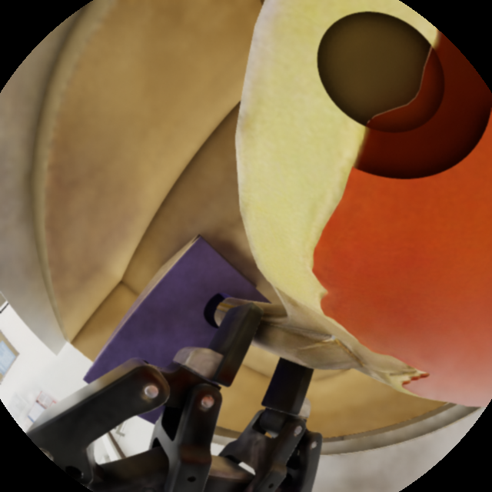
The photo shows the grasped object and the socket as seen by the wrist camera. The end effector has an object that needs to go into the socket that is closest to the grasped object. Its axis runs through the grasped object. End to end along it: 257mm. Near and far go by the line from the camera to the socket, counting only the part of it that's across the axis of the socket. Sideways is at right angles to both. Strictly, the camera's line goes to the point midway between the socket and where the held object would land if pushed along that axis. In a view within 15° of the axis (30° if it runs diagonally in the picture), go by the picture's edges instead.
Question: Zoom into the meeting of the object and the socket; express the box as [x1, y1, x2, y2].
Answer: [150, 220, 370, 440]
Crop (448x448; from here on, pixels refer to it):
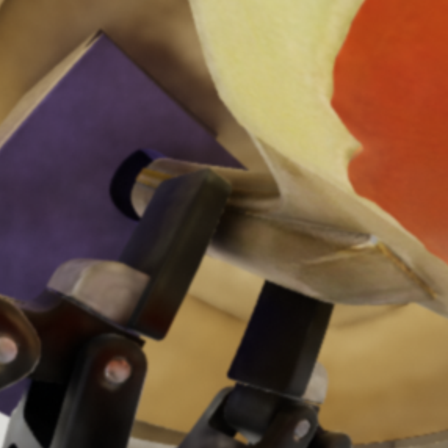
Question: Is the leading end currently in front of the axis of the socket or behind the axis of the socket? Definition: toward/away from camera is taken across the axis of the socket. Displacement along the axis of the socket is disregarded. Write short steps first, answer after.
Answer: Leading end at x=172, y=200, socket at x=155, y=193
Gap along the axis ≈ 13.8 mm
Pushed straight in, it lands at x=158, y=194
Its miss has a component of 3.9 px away from the viewer
Scale that way ≈ 2.3 px/mm
Offset = 3.9 / 2.3 = 1.7 mm
Answer: behind
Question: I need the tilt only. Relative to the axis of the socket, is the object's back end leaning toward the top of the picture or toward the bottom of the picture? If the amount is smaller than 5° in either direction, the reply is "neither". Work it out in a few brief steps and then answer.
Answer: Leading end at x=172, y=200
50 mm back along its center line: x=251, y=224
If it were straight, that would be at x=249, y=230
The difference has a component of 5.6 px toward the top of the picture
At about 3.73 px/mm, that's 5.6 / 3.73 = 1.5 mm
Its back end leans asin(1.5 / 50) = 2° that way, so its leading end points toward the bottom of the picture
Answer: neither
